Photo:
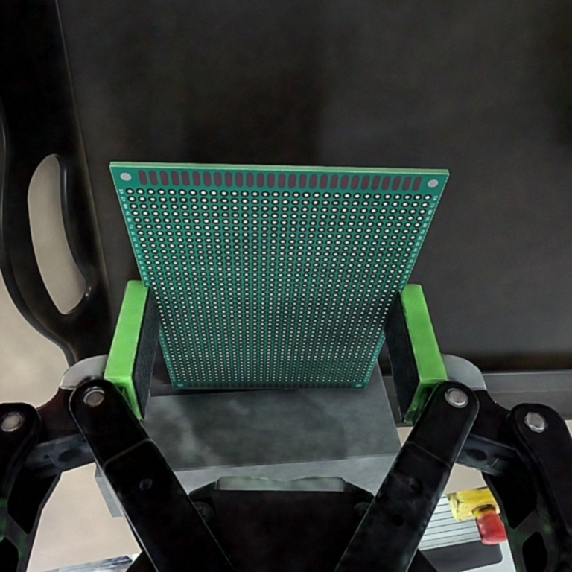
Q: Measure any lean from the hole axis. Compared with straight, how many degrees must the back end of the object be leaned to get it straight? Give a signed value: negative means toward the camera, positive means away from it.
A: +10°

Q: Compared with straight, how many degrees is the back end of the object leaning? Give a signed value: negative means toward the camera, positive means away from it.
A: -10°

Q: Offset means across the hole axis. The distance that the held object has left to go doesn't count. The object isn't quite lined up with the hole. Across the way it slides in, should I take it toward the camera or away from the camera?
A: away

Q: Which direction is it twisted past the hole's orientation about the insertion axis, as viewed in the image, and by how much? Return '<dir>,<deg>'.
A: clockwise,4

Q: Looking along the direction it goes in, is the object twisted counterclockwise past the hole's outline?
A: No.

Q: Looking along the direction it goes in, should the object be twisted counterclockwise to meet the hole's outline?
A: Yes.

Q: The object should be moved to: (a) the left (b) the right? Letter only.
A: a

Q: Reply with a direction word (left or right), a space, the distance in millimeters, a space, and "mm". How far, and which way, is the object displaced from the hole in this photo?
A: right 8.8 mm

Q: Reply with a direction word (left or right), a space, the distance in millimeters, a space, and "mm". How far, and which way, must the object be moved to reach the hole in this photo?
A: left 8.8 mm
